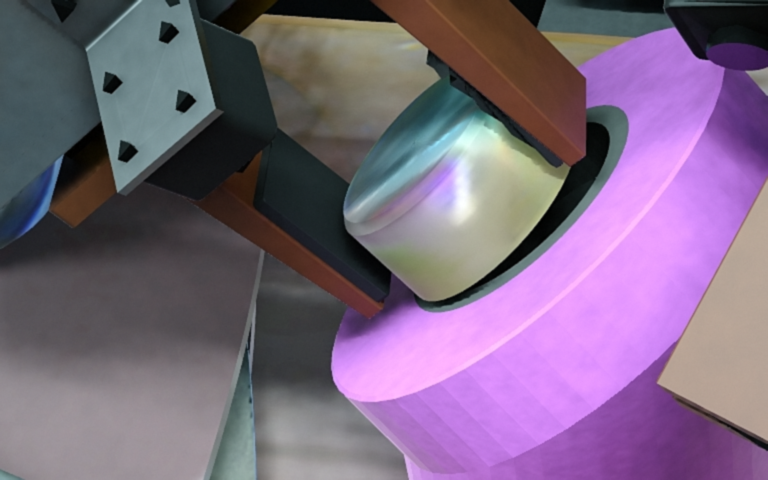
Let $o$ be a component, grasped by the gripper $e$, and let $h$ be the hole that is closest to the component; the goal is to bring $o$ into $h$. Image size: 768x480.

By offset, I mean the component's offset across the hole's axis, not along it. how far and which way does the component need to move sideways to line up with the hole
4.5 mm right

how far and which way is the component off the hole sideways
4.5 mm left

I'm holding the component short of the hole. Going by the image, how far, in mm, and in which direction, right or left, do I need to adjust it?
4.5 mm, right

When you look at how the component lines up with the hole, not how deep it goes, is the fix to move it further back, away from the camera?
Yes

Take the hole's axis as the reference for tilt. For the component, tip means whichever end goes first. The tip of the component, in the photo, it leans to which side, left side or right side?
right

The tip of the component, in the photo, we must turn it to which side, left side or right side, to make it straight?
left

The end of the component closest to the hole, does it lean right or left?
It leans right.
